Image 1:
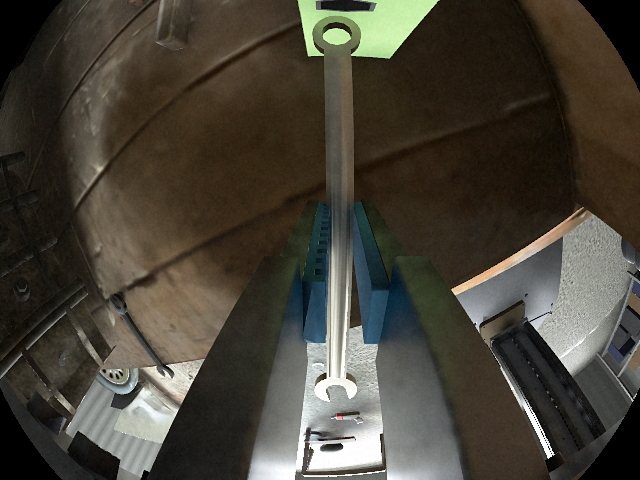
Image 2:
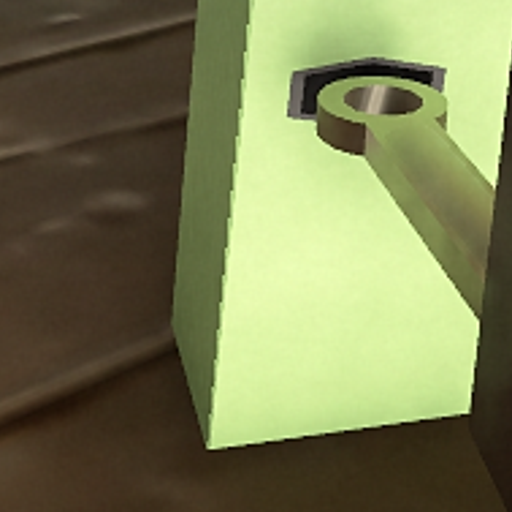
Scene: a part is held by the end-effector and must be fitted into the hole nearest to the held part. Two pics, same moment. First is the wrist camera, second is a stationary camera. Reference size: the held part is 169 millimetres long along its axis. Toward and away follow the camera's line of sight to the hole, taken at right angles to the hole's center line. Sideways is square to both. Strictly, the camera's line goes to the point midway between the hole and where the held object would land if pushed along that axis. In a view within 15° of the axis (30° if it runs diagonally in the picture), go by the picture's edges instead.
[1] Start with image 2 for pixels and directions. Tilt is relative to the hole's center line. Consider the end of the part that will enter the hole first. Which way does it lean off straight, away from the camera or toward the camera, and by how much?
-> Away from the camera, 4.9°

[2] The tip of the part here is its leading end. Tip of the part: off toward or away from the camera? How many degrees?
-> Away, 4.9°

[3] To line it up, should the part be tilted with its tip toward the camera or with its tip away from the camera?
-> Tilt it 4.9° with its tip toward the camera.

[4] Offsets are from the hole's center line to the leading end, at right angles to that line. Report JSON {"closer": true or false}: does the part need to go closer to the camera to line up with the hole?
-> {"closer": false}

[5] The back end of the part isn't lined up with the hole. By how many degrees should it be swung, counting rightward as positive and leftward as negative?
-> -2.7°

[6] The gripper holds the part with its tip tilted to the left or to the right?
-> The tip is tilted to the left.

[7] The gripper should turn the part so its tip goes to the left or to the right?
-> So the tip goes to the right.
